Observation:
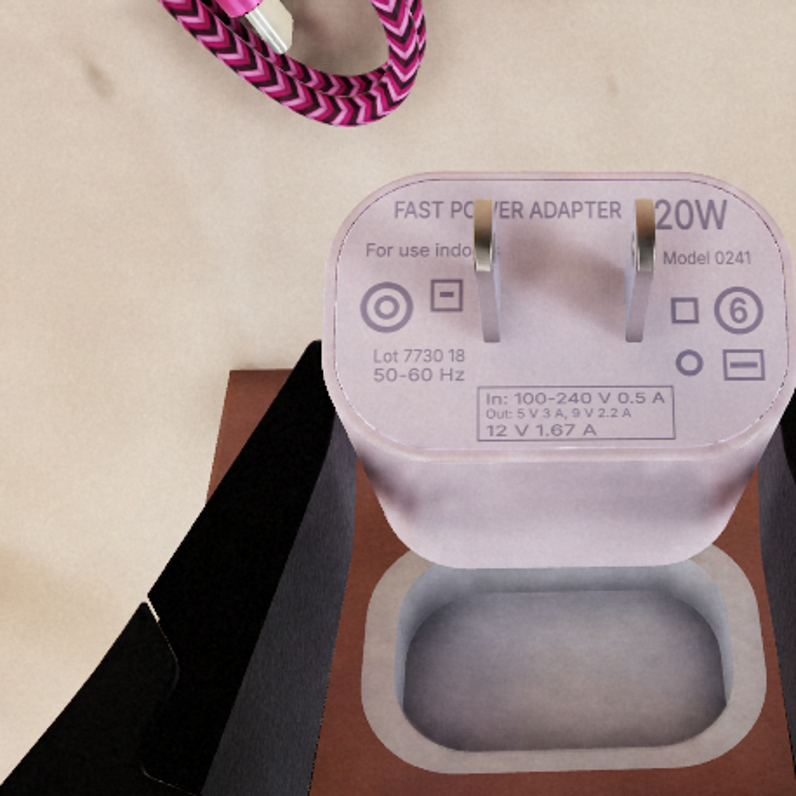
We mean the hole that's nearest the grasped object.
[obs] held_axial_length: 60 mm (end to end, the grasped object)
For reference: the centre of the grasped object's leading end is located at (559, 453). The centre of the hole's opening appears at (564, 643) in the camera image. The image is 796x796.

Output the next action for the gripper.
Tilt the grasped object's rear end 22.5° away from the camera, pivoting on its leading end. Move the grasped object 2 mm toward the camera. Then guide it straight in.
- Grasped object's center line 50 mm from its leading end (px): (563, 276)
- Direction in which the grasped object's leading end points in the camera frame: [-0.05, 0.27, 0.96]
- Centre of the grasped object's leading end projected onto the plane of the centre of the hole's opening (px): (562, 631)
